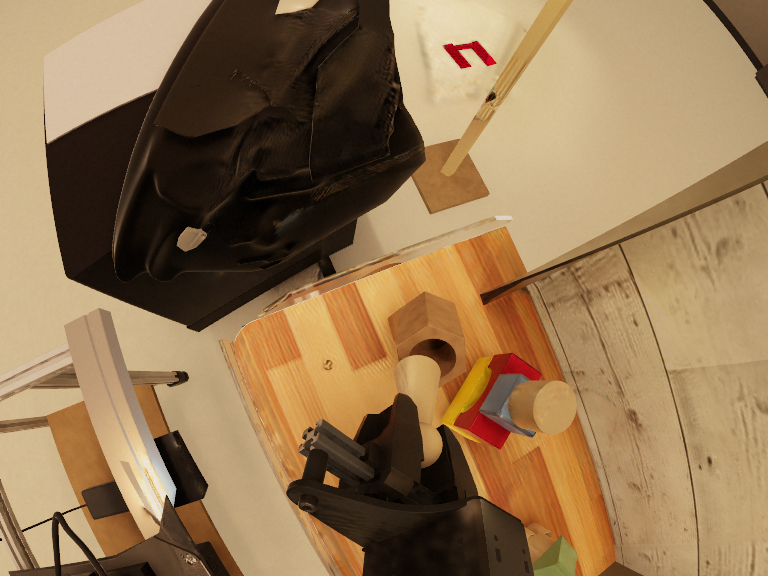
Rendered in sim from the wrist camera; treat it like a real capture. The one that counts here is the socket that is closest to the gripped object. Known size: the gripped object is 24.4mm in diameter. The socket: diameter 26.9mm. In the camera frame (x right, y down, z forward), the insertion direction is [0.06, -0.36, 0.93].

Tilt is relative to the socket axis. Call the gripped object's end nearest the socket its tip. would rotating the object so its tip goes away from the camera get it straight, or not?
yes
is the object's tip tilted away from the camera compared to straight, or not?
no
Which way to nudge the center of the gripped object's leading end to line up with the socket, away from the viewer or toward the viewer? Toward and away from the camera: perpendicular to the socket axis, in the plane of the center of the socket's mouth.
Away
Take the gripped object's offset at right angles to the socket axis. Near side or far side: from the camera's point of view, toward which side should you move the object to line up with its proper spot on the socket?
Far side
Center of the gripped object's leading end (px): [417, 373]
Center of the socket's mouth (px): [432, 359]
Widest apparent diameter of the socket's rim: 48 px
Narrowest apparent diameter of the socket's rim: 40 px
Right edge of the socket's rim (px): [456, 357]
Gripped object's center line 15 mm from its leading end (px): [417, 392]
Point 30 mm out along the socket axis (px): [435, 391]
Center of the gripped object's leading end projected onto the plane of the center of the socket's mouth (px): [416, 357]
